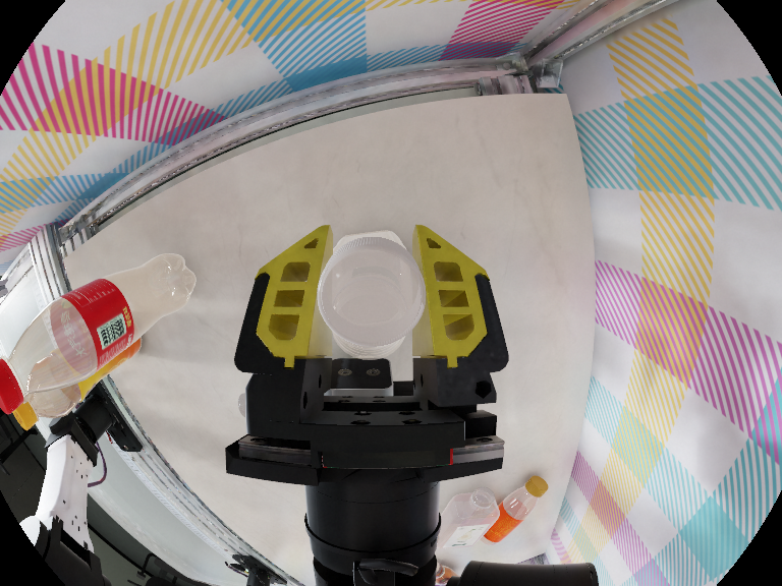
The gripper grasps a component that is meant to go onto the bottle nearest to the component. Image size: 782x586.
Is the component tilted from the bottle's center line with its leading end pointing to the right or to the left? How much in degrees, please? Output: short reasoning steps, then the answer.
Leading end at [371, 285]
10 mm back along its center line: [371, 294]
If it were straight, that would be at [371, 293]
The difference has a component of 0.3 px to the left
At about 2.68 px/mm, that's 0.3 / 2.68 = 0.1 mm
Its tail end leans asin(0.1 / 10) = 1° that way, so its leading end points to the right
=> 1° right
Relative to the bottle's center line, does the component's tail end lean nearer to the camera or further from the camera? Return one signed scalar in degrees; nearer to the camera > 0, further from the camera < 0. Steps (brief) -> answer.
If it were straight, the component would be seen about 16° from end-on
It's seen about 19° from end-on
Its tail end leans 19 - 16 = 3° further from the camera, so its leading end points nearer to the camera
=> -3
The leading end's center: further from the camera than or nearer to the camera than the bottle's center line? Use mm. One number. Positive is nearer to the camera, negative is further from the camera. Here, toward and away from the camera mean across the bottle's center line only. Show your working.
Leading end at [371, 285], bottle at [369, 327]
Gap along the axis ≈ 12.1 mm
Pushed straight on, it lands at [371, 278]
Its miss has a component of 49.6 px nearer to the camera
Scale that way ≈ 2.07 px/mm
Offset = 49.6 / 2.07 = 24.0 mm
=> +24.0
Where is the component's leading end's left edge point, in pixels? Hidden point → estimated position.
[322, 285]
